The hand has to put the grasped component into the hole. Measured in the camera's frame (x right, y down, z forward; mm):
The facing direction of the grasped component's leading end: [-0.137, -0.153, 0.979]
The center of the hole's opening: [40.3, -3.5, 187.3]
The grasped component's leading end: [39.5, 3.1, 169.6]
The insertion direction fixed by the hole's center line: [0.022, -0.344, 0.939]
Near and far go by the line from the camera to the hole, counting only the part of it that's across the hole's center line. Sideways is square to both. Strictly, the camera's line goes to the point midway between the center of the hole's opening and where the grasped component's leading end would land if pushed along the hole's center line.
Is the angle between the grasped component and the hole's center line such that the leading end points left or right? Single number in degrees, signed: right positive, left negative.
-14
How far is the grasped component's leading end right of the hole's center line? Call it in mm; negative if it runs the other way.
-0.4
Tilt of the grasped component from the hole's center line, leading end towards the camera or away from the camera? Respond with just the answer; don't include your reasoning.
Away
